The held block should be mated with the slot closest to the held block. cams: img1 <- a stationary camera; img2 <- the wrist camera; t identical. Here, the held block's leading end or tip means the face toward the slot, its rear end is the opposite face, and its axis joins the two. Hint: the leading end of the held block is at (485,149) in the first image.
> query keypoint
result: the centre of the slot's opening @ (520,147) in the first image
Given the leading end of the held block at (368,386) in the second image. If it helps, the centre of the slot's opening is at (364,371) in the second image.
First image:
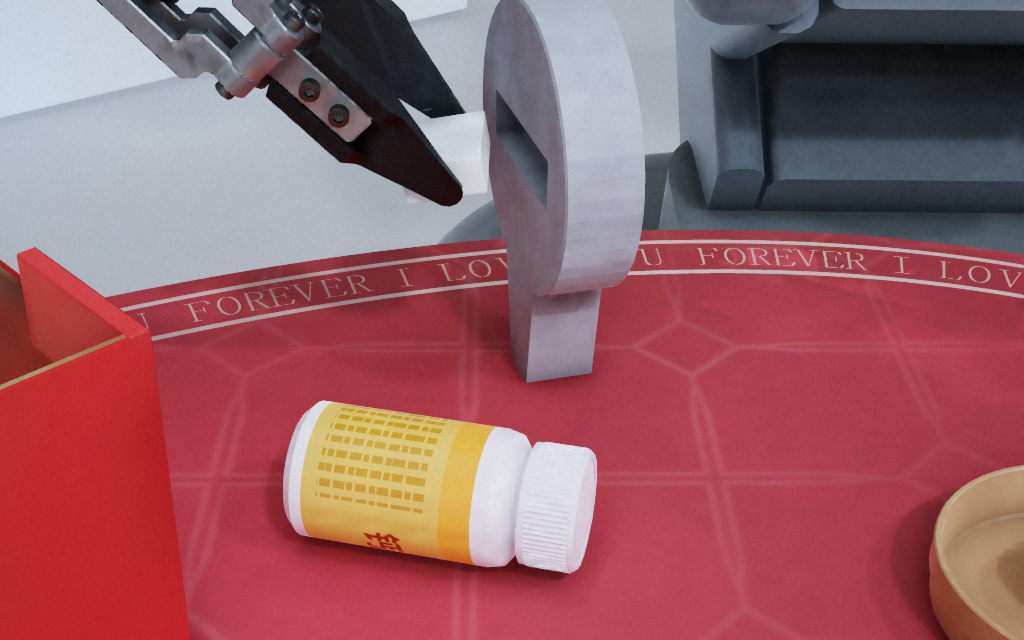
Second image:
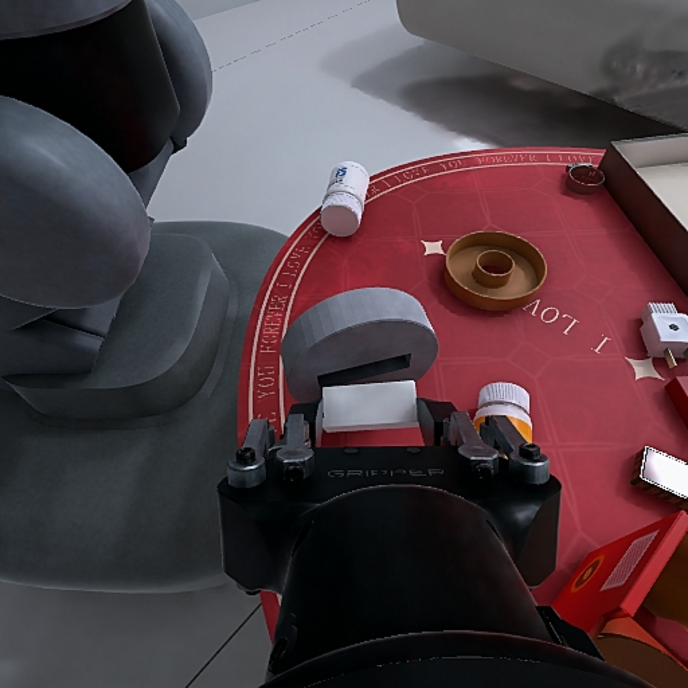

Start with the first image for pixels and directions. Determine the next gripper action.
Swing the held block's rear end 3 degrees up in the image and 17 degrees towards the camera, pivoting on its leading end. Twist it 10 degrees clockwise, as seen from its rear end. Then push it straight in.
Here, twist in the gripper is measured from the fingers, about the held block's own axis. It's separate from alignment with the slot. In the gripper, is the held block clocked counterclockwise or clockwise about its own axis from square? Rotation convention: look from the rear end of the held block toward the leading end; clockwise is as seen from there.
counterclockwise
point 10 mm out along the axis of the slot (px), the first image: (487,150)
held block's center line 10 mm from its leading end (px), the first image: (452,155)
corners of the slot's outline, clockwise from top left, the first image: (496,88), (548,162), (546,211), (496,134)
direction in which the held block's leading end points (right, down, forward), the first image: [0.99, -0.15, -0.07]
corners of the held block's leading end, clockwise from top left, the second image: (322,387), (414,379), (415,386), (326,393)
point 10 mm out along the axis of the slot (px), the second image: (370,386)
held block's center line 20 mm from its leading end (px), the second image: (370,422)
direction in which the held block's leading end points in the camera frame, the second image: [-0.01, -0.91, 0.42]
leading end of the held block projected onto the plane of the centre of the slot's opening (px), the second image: (363,371)
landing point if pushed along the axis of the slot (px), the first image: (519,145)
